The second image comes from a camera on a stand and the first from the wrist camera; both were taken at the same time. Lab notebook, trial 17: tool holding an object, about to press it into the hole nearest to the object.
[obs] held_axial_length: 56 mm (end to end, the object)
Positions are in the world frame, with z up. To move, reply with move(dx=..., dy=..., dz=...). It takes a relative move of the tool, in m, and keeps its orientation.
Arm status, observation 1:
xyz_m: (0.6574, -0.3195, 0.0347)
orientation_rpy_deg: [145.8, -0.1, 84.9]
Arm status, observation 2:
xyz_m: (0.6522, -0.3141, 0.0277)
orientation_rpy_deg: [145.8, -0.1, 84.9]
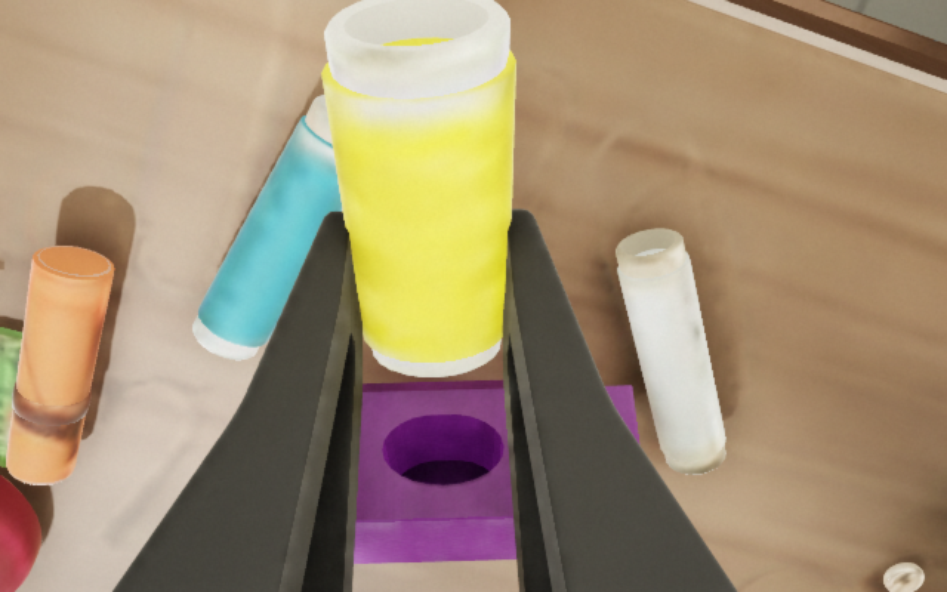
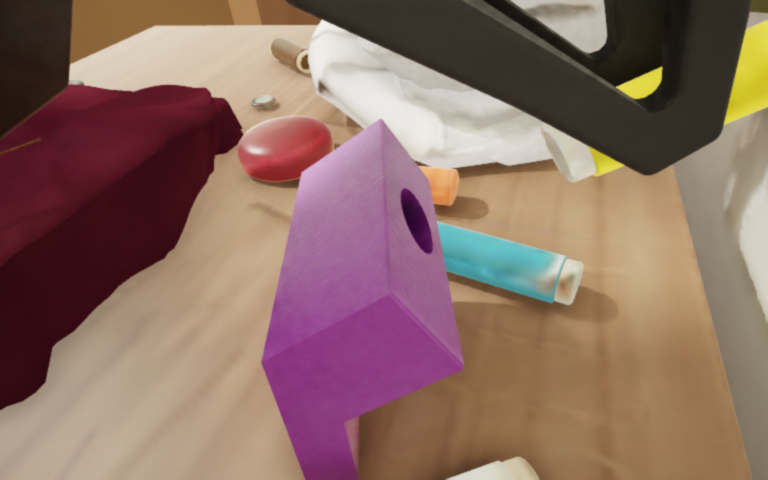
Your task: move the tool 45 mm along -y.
move(dx=0.0000, dy=-0.0450, dz=0.0000)

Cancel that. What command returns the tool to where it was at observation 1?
move(dx=0.0052, dy=-0.0054, dz=0.0070)
